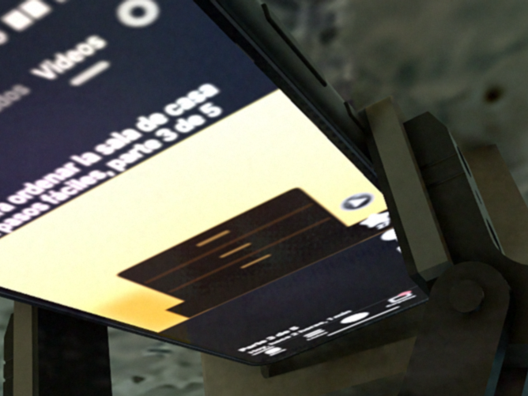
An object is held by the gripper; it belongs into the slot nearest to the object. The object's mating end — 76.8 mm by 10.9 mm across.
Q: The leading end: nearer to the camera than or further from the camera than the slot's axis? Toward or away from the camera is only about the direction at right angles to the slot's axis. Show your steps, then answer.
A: Leading end at (361, 312), slot at (374, 330)
Gap along the axis ≈ 11.3 mm
Pushed straight in, it lands at (367, 329)
Its miss has a component of 3.0 px further from the camera
Scale that way ≈ 2.75 px/mm
Offset = 3.0 / 2.75 = 1.1 mm
Answer: further
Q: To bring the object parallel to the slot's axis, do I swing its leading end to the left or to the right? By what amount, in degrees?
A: left, 16 degrees
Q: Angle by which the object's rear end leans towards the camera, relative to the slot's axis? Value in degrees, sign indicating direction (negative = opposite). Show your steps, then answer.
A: Leading end at (361, 312)
50 mm back along its center line: (291, 272)
If it were straight, that would be at (329, 217)
The difference has a component of 33.4 px nearer to the camera
At about 3.14 px/mm, that's 33.4 / 3.14 = 10.6 mm
Its rear end leans asin(10.6 / 50) = 12° that way, so its leading end points further from the camera
Answer: +12
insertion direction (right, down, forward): [0.23, 0.58, 0.78]
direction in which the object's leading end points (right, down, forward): [0.43, 0.30, 0.85]
